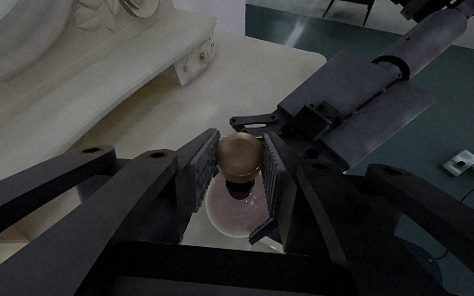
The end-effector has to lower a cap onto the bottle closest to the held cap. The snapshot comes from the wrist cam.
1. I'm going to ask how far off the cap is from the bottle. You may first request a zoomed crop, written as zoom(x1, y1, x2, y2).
zoom(200, 120, 300, 220)
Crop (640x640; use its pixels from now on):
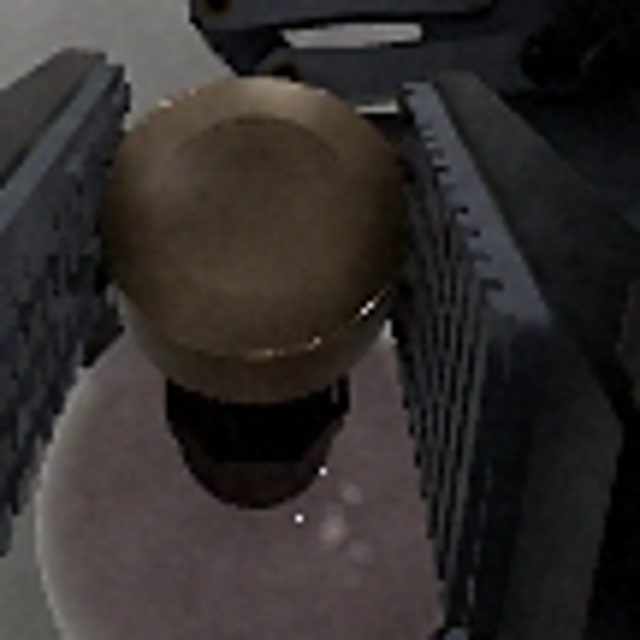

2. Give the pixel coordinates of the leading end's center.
(253, 268)

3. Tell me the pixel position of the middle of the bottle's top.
(256, 369)

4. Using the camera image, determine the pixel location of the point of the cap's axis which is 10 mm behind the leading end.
(254, 225)

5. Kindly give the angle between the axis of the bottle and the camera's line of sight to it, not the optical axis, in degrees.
19°

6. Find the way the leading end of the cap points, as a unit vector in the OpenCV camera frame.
[0.00, 0.49, 0.87]

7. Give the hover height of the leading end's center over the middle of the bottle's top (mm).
23 mm

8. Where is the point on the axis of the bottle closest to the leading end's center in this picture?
(256, 296)

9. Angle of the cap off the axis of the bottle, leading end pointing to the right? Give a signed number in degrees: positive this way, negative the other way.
-1

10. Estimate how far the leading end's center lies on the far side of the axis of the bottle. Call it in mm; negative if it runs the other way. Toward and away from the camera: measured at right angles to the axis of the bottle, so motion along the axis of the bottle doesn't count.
3

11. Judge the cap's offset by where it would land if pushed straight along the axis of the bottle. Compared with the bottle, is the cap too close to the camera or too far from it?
Too far
